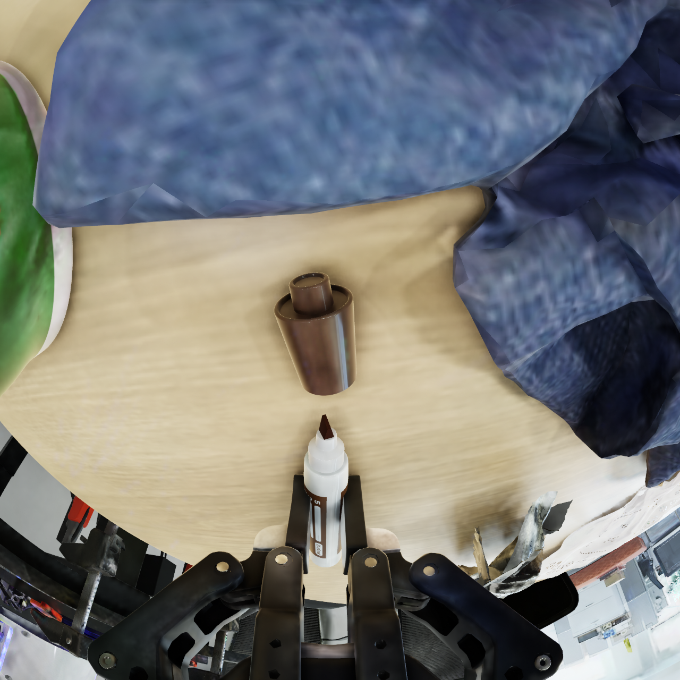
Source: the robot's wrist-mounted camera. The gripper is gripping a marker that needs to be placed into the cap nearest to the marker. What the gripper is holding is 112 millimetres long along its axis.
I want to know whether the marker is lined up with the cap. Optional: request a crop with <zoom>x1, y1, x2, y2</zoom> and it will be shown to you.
<zoom>230, 320, 420, 510</zoom>
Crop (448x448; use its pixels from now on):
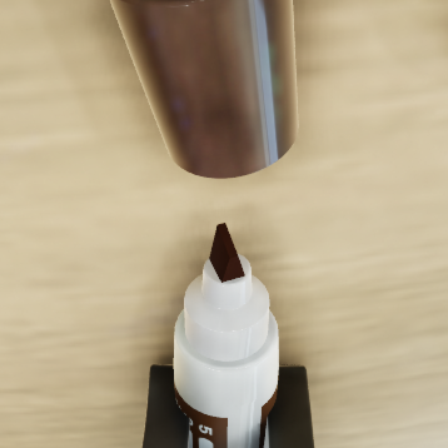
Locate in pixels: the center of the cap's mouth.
x=232, y=133
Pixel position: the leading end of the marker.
x=226, y=232
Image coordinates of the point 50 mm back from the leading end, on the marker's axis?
x=224, y=423
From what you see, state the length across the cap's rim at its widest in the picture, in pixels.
120 px
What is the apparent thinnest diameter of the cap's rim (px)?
75 px
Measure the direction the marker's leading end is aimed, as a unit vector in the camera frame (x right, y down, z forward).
[0.04, -0.85, -0.53]
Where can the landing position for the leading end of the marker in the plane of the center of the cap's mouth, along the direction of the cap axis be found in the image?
x=198, y=120
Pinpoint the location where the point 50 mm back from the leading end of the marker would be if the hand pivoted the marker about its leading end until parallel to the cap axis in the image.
x=274, y=416
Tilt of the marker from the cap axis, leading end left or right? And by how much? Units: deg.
Right, 10°
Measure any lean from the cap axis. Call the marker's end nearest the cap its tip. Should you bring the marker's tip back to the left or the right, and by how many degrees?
The left, 10°
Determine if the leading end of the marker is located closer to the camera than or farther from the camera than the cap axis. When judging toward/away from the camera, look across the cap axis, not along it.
Farther
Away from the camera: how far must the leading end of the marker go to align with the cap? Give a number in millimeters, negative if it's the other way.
-3.8
